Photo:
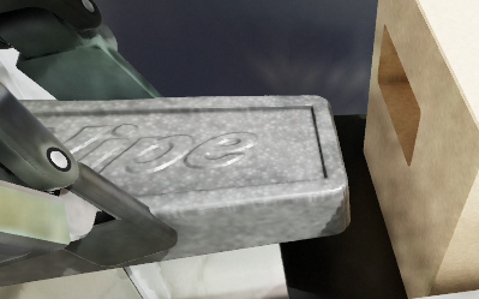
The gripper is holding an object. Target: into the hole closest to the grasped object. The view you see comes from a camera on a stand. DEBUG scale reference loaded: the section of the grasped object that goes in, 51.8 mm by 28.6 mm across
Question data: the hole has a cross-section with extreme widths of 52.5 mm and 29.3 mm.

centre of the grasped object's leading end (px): [342, 162]
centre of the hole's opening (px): [396, 94]
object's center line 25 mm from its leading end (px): [270, 168]
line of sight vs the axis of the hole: 75 deg

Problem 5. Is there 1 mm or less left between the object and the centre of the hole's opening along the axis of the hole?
no
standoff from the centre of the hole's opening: 20.7 mm

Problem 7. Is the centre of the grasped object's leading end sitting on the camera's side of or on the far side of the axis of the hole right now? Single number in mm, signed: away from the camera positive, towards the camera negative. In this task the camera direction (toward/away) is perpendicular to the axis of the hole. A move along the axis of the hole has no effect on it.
13.2

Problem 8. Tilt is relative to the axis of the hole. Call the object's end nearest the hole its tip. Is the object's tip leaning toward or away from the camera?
It's leaning toward the camera.

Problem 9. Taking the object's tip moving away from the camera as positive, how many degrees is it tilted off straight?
-2°
